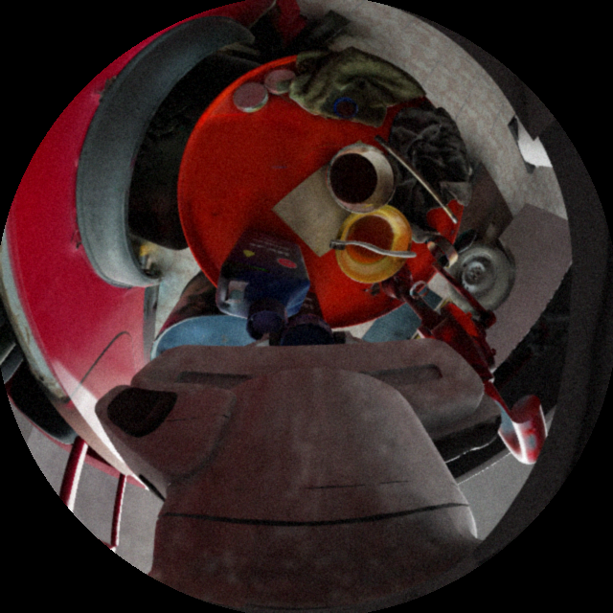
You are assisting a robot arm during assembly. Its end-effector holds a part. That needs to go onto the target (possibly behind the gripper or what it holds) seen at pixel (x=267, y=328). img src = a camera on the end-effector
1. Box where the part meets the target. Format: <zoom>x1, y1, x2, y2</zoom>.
<zoom>210, 240, 380, 410</zoom>
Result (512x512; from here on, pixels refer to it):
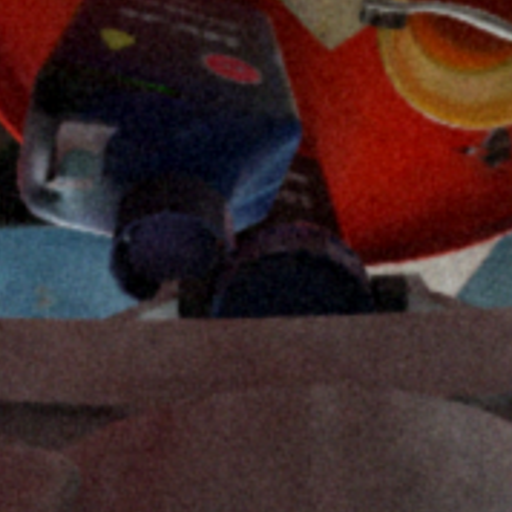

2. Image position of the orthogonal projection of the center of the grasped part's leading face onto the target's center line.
(170,311)

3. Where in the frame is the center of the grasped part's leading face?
(292,302)

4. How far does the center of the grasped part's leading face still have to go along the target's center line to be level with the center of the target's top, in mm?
21.8 mm

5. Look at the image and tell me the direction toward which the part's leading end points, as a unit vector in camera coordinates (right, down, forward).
[-0.01, -0.16, 0.99]

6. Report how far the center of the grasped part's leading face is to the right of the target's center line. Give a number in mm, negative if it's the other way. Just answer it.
37.4

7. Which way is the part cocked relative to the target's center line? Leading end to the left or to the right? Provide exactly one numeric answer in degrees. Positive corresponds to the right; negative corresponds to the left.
6

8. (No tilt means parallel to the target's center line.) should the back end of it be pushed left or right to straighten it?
right

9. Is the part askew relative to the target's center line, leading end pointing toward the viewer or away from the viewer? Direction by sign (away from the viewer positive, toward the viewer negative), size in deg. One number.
25

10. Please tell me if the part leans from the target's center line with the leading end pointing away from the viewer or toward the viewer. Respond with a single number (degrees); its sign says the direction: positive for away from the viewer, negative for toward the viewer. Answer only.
25

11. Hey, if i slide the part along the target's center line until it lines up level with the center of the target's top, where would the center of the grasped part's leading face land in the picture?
(284,257)

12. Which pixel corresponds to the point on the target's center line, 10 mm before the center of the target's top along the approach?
(171,285)

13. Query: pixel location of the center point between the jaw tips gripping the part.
(292,298)

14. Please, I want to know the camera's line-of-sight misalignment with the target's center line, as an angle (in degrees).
40 deg

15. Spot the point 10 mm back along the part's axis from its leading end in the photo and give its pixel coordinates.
(293,313)

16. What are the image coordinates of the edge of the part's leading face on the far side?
(292,374)

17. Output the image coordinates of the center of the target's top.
(171,265)
